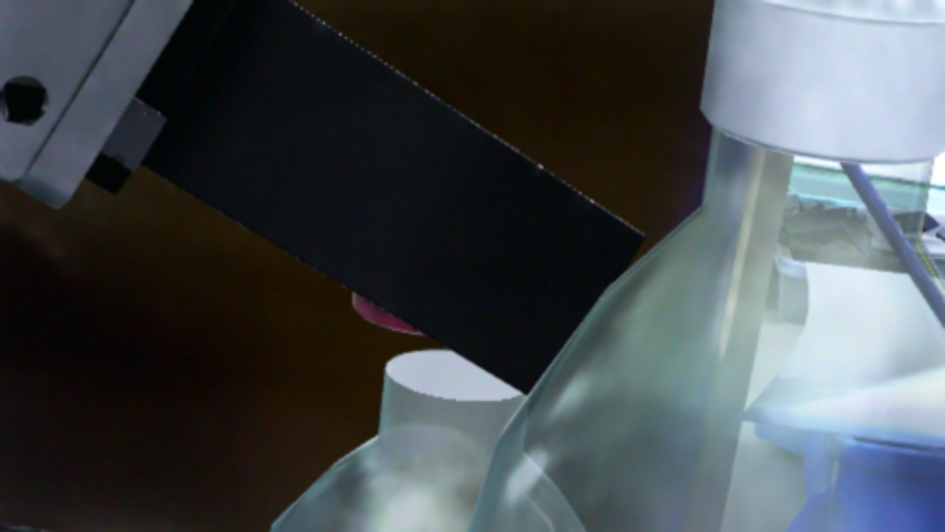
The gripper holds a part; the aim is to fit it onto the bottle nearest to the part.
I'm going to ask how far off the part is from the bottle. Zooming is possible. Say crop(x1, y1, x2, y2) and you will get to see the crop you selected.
crop(190, 152, 570, 532)
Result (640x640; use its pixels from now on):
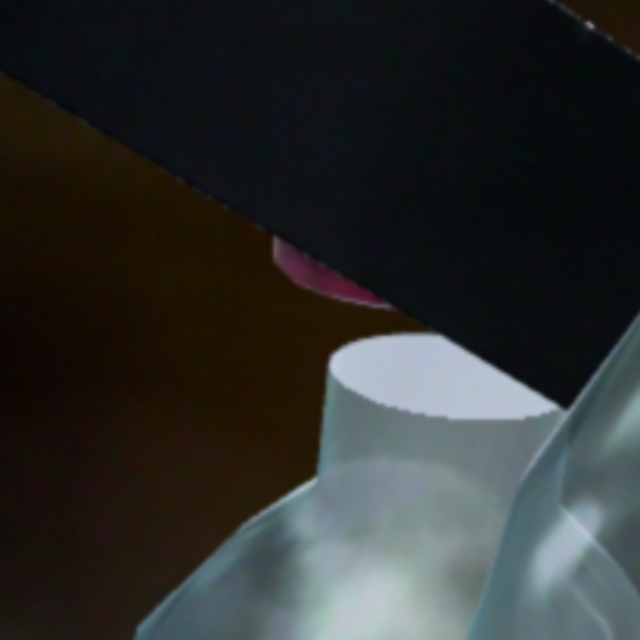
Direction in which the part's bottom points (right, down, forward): [-0.10, 0.97, 0.22]

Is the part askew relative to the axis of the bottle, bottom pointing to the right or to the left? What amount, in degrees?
0.8° right
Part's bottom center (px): (412, 279)
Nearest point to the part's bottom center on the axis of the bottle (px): (461, 300)
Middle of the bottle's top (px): (452, 375)

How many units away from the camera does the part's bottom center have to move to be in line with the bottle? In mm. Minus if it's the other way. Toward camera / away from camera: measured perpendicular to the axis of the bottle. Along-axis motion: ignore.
-4.5

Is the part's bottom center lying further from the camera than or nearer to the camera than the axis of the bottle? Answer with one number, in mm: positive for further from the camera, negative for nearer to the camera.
4.5
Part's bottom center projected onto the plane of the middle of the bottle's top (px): (404, 353)

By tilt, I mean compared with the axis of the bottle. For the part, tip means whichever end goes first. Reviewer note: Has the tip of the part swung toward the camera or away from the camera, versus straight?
The tip has swung 4.0° toward the camera.

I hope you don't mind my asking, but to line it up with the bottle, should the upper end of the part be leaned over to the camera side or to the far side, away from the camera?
Camera side
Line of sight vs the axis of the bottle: 70.9°
